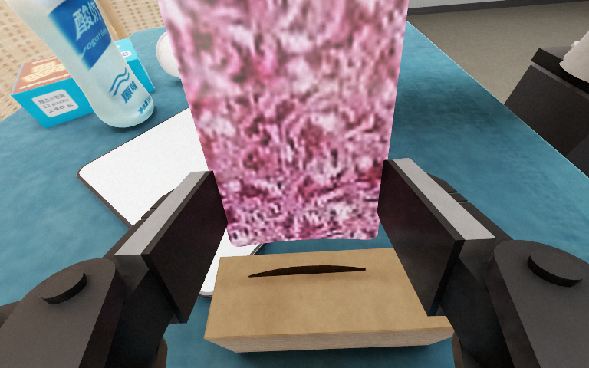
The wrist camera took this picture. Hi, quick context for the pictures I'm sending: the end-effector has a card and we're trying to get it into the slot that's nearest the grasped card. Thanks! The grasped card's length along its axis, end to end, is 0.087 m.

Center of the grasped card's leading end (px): (303, 241)
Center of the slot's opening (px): (306, 269)
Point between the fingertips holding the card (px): (299, 195)
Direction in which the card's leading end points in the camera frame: [0.08, 0.86, 0.50]
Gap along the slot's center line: 30 mm
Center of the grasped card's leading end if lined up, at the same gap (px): (304, 241)
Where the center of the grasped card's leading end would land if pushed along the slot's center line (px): (305, 270)
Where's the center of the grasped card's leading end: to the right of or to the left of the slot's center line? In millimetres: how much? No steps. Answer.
0 mm
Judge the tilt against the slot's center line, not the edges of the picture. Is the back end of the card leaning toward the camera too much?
No
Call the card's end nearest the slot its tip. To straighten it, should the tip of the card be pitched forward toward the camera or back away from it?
The tip should be pitched back away from the camera.
